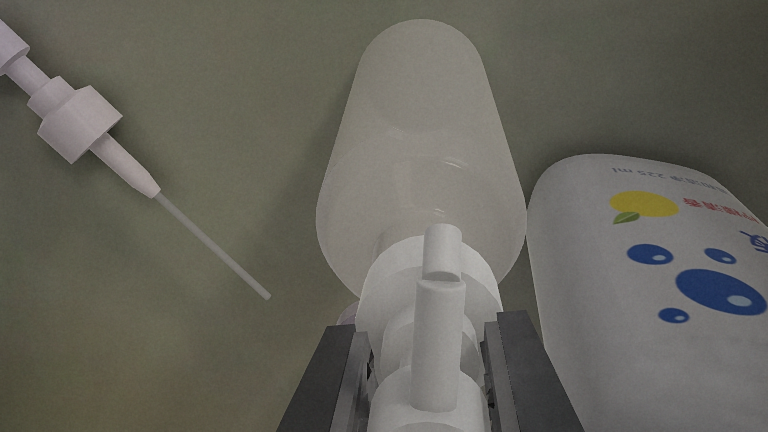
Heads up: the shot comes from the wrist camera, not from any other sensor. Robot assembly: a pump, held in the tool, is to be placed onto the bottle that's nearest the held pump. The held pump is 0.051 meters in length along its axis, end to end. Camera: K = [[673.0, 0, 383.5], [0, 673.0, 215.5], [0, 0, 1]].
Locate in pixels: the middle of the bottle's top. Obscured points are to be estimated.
(420,256)

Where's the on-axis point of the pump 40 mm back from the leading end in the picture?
(430,416)

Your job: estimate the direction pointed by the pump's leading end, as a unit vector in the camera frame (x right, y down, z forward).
[0.06, -0.26, 0.96]

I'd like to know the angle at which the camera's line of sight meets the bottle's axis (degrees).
31°

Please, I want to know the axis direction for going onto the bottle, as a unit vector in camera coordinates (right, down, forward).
[0.05, -0.47, 0.88]

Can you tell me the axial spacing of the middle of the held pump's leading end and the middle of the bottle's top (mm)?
12.1 mm

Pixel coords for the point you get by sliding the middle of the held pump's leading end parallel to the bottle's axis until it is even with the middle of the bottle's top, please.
(429,263)

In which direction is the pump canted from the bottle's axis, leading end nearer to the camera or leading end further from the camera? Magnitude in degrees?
Further, 13°

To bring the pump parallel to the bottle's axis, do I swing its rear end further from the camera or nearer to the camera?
Further

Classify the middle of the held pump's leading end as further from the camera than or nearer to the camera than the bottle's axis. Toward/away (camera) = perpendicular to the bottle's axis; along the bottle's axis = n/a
Further

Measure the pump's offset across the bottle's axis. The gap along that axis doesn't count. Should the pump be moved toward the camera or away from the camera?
toward the camera

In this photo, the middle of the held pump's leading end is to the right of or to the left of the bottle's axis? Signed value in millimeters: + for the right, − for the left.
1.7

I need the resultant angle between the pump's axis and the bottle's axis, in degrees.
13°
